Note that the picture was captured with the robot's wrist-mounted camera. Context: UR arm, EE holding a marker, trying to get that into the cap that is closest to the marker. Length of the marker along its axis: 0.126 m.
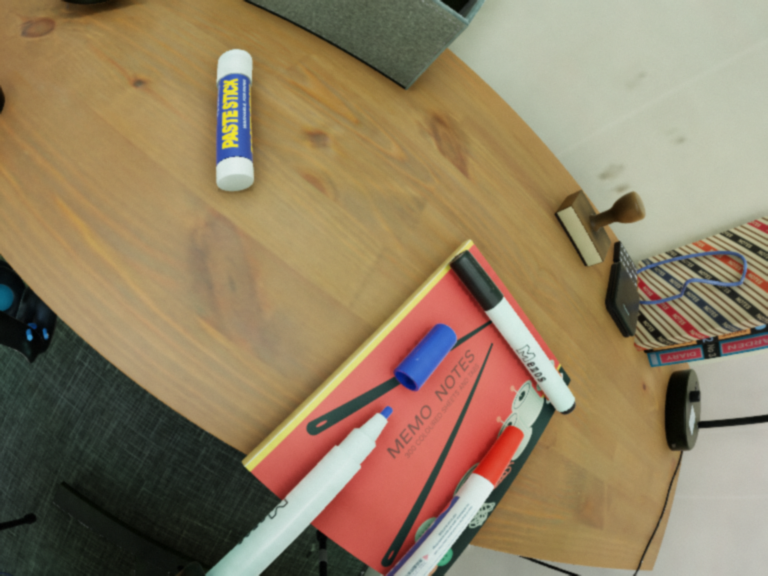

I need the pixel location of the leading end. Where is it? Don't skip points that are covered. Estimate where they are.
(390, 407)
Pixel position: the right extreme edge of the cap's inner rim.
(415, 389)
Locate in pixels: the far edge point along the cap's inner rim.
(402, 384)
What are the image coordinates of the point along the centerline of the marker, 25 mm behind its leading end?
(354, 449)
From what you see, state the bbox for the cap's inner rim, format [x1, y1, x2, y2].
[395, 371, 416, 389]
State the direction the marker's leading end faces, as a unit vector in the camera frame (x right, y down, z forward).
[0.62, -0.59, 0.51]
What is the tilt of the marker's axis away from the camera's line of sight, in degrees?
73
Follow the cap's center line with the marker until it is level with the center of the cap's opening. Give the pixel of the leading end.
(411, 383)
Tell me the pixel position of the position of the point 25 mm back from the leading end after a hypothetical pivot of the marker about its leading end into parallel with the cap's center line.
(353, 448)
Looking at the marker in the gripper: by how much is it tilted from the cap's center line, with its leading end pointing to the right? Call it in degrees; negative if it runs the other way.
-1
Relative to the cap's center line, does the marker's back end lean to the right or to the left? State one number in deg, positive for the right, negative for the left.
1
